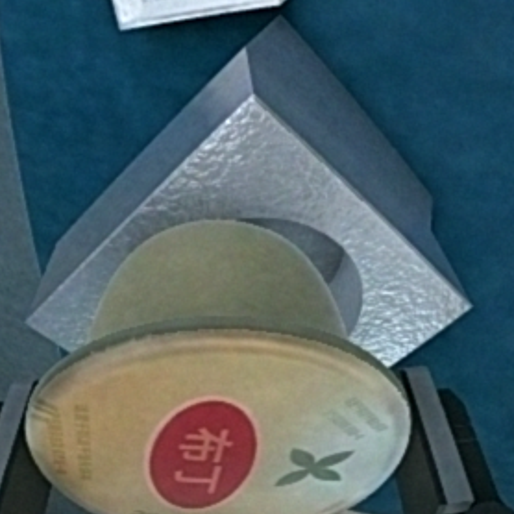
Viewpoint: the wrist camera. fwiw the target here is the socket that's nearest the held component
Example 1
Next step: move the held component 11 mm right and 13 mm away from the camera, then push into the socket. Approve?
Yes. It's already straight, so go ahead.
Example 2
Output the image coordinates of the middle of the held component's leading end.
(216, 301)
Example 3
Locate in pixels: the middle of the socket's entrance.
(257, 309)
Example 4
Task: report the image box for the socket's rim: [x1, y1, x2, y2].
[149, 217, 362, 381]
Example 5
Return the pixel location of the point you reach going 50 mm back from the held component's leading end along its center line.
(218, 464)
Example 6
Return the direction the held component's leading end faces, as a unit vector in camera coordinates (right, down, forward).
[-0.01, -0.50, 0.87]
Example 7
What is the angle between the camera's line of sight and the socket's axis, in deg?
40.8°
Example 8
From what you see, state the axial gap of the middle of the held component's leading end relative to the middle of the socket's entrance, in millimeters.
12 mm
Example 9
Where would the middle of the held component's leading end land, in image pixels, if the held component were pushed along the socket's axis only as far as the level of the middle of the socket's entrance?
(216, 275)
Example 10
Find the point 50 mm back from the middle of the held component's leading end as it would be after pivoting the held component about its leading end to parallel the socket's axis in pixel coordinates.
(215, 460)
